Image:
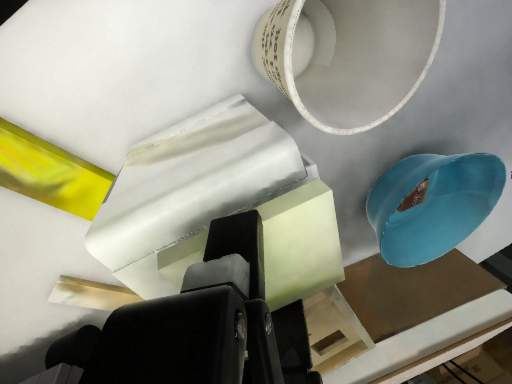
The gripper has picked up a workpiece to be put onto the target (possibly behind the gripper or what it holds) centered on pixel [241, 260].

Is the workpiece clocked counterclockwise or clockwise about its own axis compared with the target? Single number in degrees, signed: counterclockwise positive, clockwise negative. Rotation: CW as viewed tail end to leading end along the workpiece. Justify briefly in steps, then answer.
Across its leading end, its midline runs from x=193, y=292 to x=330, y=229
Matched to the target, that would run from x=194, y=292 to x=330, y=229
So it's rolled about 0°
=> 0
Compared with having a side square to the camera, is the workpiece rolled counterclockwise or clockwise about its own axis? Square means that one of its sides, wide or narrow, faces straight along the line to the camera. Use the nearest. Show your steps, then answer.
Across its leading end, its midline runs from x=193, y=292 to x=330, y=229
Square to the camera, that would run from x=189, y=287 to x=331, y=235
So it's rolled about 8° counterclockwise
=> Counterclockwise
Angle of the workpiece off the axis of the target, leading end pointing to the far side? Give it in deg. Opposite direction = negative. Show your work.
Leading end at x=262, y=261
10 mm back along its center line: x=267, y=276
If it were straight, that would be at x=267, y=275
The difference has a component of 1.0 px to the far side
At about 1.26 px/mm, that's 1.0 / 1.26 = 0.8 mm
Its tail end leans asin(0.8 / 10) = 5° that way, so its leading end points to the near side
=> -5
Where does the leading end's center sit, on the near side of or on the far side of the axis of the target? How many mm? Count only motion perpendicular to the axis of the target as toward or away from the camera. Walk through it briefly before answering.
Leading end at x=262, y=261, target at x=241, y=260
Gap along the axis ≈ 12.8 mm
Pushed straight on, it lands at x=255, y=244
Its miss has a component of 10.2 px to the near side
Scale that way ≈ 1.19 px/mm
Offset = 10.2 / 1.19 = 8.6 mm
=> 8.6 mm to the near side
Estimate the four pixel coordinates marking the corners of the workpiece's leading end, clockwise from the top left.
x=151, y=255, x=318, y=177, x=339, y=264, x=223, y=317
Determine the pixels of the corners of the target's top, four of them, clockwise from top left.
x=104, y=269, x=317, y=164, x=341, y=254, x=185, y=332
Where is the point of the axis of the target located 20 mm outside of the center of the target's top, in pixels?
x=249, y=288
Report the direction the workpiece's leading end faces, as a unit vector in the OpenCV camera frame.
[-0.25, -0.58, 0.78]
